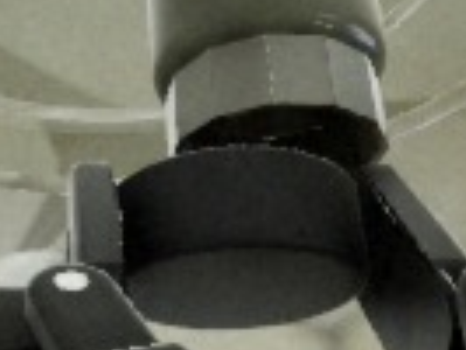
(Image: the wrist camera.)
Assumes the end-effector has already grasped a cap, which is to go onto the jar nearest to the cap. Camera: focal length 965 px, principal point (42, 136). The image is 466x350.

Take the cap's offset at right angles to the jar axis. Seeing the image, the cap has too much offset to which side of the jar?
The left
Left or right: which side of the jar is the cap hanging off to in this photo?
left
